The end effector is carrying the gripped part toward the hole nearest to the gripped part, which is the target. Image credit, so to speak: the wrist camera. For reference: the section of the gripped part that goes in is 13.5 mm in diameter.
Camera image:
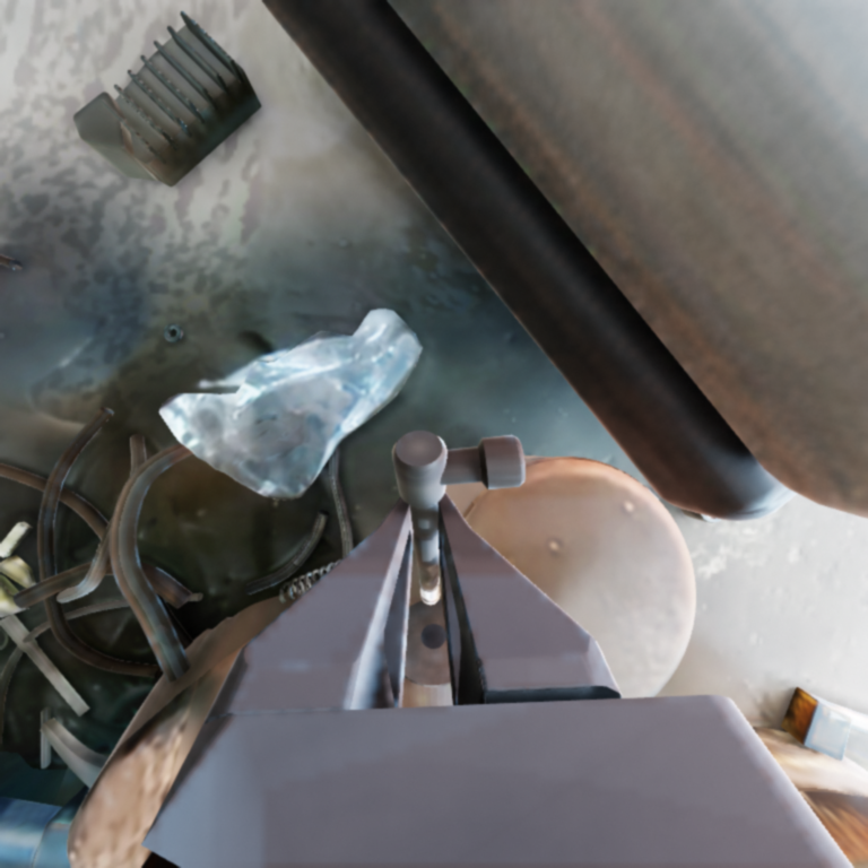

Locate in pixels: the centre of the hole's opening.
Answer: (433, 635)
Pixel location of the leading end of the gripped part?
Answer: (430, 594)
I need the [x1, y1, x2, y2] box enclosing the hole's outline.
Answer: [420, 623, 446, 648]
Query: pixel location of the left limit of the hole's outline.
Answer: (420, 636)
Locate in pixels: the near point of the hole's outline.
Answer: (434, 648)
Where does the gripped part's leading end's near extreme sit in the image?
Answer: (431, 605)
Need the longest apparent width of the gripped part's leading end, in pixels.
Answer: 21
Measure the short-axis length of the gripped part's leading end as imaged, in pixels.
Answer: 19
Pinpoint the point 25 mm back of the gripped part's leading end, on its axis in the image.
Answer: (429, 583)
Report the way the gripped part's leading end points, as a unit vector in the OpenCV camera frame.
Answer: [0.01, 0.69, 0.73]
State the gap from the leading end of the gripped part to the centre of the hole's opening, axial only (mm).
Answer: 29.0
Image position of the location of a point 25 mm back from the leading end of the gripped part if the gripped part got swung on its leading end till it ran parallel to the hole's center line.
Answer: (429, 565)
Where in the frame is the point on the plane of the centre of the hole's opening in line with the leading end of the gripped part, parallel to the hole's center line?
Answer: (432, 626)
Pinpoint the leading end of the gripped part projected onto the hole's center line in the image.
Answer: (432, 603)
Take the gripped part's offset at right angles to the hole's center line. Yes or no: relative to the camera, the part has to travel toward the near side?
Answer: Yes
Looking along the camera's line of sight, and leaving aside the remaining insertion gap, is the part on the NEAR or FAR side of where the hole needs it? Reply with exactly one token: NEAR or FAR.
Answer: FAR
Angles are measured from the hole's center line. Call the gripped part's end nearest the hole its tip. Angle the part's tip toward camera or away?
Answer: toward
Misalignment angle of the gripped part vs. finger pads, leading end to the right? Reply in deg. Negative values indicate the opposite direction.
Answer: 0.5
